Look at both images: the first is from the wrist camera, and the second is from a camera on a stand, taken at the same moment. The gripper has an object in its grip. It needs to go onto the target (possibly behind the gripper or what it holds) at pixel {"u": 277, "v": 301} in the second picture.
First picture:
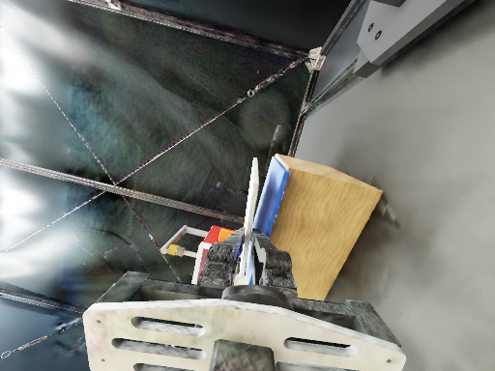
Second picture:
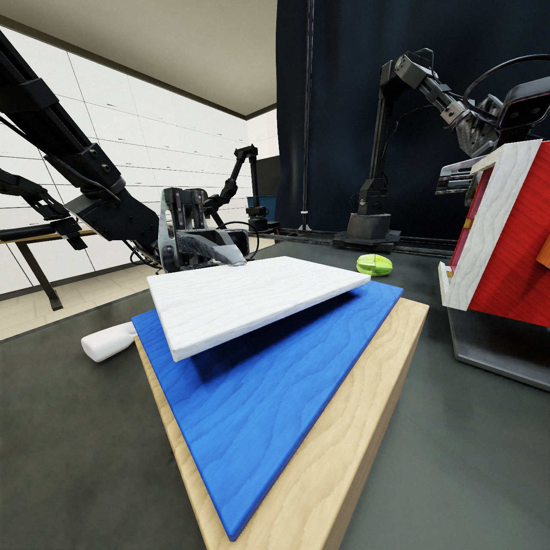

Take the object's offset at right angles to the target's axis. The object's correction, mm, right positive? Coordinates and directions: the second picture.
11.1 mm
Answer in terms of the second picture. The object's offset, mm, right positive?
-11.1 mm
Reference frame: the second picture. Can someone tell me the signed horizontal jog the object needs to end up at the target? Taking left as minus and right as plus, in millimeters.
+11.1 mm
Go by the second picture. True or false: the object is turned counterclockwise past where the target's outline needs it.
False
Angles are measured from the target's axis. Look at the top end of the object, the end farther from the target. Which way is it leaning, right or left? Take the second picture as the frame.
Right
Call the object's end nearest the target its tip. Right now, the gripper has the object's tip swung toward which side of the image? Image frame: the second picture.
Left
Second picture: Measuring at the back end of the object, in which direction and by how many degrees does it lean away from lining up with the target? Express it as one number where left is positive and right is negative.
-3°
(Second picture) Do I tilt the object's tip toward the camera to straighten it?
No.
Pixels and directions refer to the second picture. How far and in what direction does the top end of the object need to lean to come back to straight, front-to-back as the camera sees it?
6° toward the camera
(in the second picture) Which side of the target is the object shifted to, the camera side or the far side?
The far side, 3.3 mm.
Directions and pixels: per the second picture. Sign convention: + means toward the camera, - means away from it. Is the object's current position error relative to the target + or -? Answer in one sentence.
The error is -.
